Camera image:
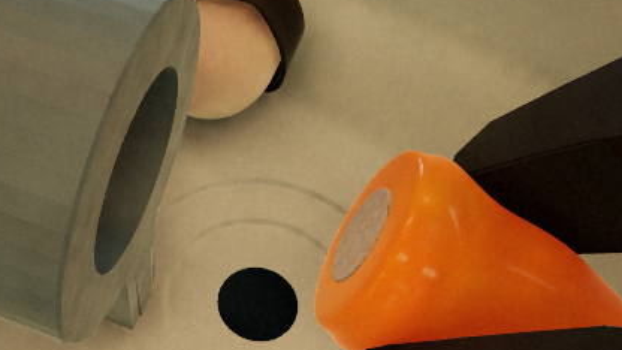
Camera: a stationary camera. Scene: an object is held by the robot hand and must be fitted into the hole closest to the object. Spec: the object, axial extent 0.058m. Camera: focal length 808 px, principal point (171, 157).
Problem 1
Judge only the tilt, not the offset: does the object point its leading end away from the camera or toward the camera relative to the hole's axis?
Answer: toward
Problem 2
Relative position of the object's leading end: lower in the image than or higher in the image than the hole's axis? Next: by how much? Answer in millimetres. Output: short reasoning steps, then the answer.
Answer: Leading end at (358, 233), hole at (139, 170)
Gap along the axis ≈ 35.4 mm
Pushed straight in, it lands at (141, 159)
Its miss has a component of 10.8 px up in the image
Scale that way ≈ 6.3 px/mm
Offset = 10.8 / 6.3 = 1.7 mm
Answer: 1.7 mm higher
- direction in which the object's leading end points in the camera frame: [-0.88, -0.48, -0.04]
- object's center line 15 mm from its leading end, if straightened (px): (458, 266)
